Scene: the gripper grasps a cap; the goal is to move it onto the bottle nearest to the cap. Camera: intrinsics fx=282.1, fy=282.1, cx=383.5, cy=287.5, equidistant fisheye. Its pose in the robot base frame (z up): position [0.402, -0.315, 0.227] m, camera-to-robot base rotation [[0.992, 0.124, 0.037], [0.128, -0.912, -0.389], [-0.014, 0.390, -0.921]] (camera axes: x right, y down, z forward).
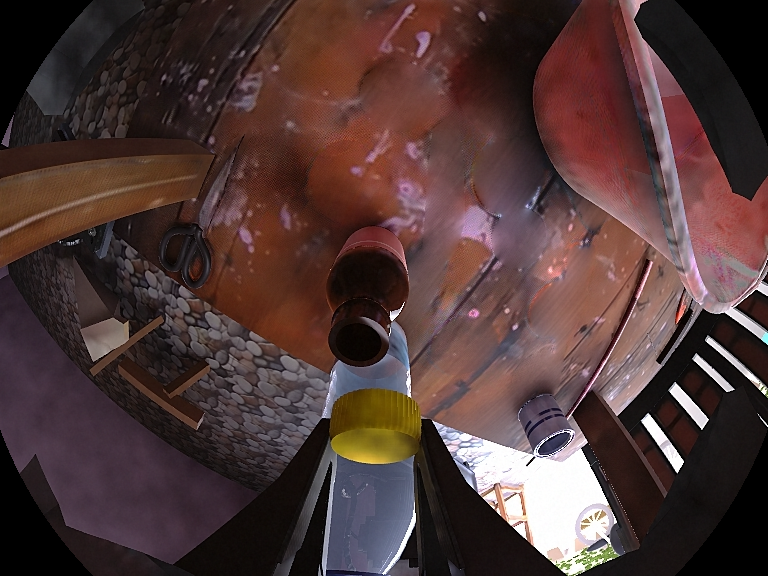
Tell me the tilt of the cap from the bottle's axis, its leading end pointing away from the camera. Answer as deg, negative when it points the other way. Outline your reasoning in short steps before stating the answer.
If it were straight, the cap would be seen about 49° from end-on
It's seen about 59° from end-on
Its rear end leans 59 - 49 = 10° away from the camera, so its leading end points toward the camera
So: -10

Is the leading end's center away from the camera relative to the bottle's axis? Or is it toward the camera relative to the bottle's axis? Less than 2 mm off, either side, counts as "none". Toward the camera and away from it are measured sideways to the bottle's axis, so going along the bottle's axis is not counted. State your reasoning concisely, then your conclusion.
Leading end at (376, 413), bottle at (358, 343)
Gap along the axis ≈ 27.5 mm
Pushed straight on, it lands at (378, 366)
Its miss has a component of 20.7 px away from the camera
Scale that way ≈ 1.89 px/mm
Offset = 20.7 / 1.89 = 11.0 mm
So: Away

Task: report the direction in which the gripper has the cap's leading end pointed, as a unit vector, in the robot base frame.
[-0.03, 0.17, -0.98]

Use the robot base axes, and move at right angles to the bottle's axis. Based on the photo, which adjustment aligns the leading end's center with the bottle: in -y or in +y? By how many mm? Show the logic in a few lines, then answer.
Move right ≈ -9.3 mm, along [1.00, 0.02, 0.00]
Move away from the camera ≈ -11.0 mm, along [0.02, -1.00, 0.00]
y: -9.3 × 0.02 + -11.0 × -1.0 = 10.8 mm
So: +y, 10.8 mm

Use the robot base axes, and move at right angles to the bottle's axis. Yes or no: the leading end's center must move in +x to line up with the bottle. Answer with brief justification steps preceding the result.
Move right ≈ -9.3 mm, along [1.00, 0.02, 0.00]
Move away from the camera ≈ -11.0 mm, along [0.02, -1.00, 0.00]
x: -9.3 × 1.0 + -11.0 × 0.02 = -9.5 mm
So: No

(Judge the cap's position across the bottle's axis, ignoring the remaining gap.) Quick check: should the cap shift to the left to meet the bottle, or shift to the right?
It should shift to the left.

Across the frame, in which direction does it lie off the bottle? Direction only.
right

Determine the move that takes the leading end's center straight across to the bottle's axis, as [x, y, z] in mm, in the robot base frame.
[-9.6, 10.8, 0.0]

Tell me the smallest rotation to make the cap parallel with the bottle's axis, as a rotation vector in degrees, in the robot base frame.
[-10, -2, 0]
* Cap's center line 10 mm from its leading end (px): (375, 438)
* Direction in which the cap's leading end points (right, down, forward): [0.01, -0.54, 0.84]
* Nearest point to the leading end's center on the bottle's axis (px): (350, 389)
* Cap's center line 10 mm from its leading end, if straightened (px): (375, 435)
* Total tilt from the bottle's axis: 10°
